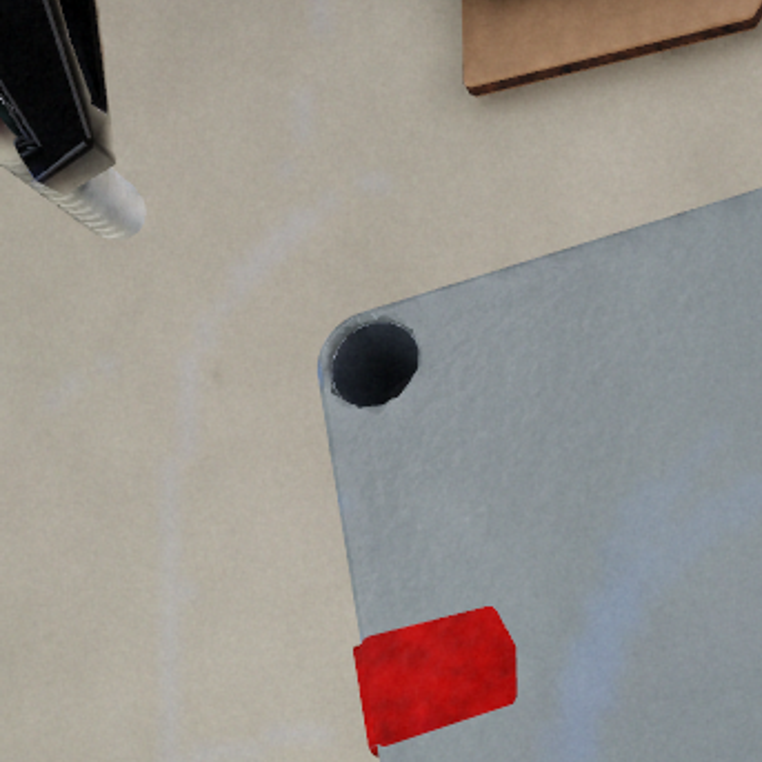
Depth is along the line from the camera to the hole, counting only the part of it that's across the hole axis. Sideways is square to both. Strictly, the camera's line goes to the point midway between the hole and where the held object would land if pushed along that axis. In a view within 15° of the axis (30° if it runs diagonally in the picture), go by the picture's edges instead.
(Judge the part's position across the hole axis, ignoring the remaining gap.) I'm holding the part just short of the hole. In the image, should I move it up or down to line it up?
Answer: up

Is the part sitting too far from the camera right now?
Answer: Yes

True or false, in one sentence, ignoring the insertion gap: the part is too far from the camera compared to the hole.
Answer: True, it is too far from the camera.

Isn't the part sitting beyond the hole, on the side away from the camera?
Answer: Yes

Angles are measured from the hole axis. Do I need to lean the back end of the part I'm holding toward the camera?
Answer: No.

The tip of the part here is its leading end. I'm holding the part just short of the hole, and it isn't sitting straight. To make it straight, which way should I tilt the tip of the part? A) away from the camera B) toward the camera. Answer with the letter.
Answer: B
